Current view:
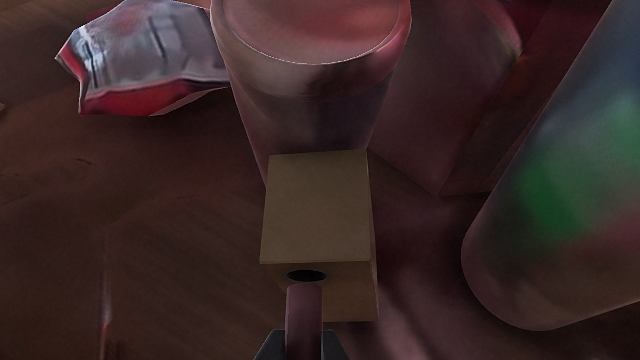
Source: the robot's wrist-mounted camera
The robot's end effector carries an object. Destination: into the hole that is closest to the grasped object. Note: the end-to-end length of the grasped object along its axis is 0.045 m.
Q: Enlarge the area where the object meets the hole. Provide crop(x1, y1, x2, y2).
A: crop(240, 230, 370, 360)
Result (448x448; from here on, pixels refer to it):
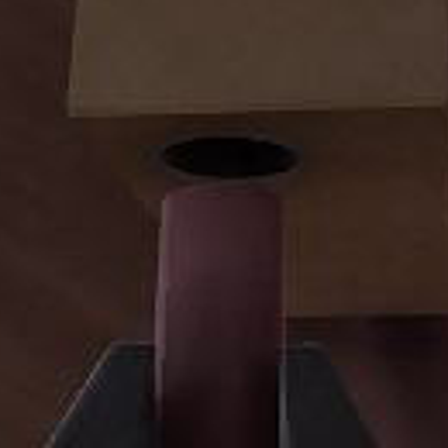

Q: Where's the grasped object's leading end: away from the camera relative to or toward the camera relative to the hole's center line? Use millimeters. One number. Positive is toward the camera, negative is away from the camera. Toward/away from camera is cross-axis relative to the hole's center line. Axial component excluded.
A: 1.6

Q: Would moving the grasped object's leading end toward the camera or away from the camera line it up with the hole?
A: Away

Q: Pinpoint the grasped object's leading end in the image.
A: (223, 204)

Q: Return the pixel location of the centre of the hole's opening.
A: (229, 158)

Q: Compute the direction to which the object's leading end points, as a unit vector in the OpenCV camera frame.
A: [0.01, -0.81, 0.58]

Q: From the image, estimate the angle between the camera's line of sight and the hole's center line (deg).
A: 73°

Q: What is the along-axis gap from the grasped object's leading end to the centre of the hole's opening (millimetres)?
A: 4.3 mm

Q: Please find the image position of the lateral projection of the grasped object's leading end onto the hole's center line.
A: (228, 210)

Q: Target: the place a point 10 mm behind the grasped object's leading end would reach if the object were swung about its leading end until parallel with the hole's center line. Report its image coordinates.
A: (218, 333)

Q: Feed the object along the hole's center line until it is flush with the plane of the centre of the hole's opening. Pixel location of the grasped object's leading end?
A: (225, 152)
